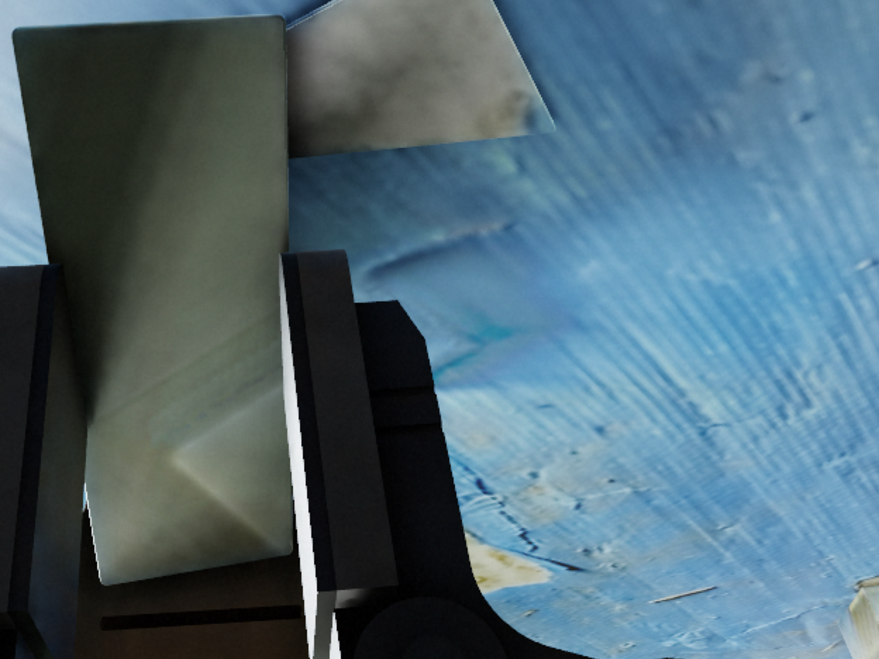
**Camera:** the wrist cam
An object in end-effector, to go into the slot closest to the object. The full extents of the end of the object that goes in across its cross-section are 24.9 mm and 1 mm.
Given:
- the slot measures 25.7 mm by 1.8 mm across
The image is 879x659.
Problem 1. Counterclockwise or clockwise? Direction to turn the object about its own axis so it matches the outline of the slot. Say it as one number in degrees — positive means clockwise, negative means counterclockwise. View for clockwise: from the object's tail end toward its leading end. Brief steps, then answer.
Across its leading end, its midline runs from [103, 584] to [290, 557]
Matched to the slot, that would run from [103, 575] to [291, 565]
So it's rolled about 7° counterclockwise
Answer: 7
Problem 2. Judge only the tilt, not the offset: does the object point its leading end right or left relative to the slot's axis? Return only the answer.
Left
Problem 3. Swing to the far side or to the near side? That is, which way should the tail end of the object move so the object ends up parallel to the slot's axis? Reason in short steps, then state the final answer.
Leading end at [197, 570]
50 mm back along its center line: [167, 215]
If it were straight, that would be at [151, 363]
The difference has a component of 165.5 px to the far side
At about 8.49 px/mm, that's 165.5 / 8.49 = 19.5 mm
Its tail end leans asin(19.5 / 50) = 23° that way, so its leading end points to the near side
Answer: Near side
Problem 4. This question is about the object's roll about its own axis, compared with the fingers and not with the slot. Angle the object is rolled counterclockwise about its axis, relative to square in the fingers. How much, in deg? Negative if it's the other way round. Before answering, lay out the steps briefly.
Across its leading end, its midline runs from [103, 584] to [290, 557]
Square in the fingers, that would run from [103, 576] to [291, 564]
So it's rolled about 6° counterclockwise
Answer: 6
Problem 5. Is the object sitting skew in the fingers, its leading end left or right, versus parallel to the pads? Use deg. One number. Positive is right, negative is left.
0
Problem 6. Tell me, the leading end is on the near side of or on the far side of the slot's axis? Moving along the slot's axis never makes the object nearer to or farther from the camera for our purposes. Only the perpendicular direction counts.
Far side
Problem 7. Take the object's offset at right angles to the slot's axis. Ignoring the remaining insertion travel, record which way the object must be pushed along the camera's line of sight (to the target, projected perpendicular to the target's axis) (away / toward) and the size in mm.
Toward, 4.1 mm
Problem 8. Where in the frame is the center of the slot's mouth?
[201, 617]
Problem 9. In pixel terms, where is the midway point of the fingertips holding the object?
[179, 360]
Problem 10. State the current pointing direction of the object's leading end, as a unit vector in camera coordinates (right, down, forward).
[0.02, 0.87, 0.49]
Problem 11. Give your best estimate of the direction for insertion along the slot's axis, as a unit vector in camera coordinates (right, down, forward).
[0.01, 0.60, 0.80]
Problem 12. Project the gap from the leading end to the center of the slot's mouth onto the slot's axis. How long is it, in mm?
5.2 mm
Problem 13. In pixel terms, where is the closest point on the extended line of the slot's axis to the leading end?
[198, 603]
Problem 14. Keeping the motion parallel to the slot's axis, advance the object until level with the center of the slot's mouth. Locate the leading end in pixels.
[201, 585]
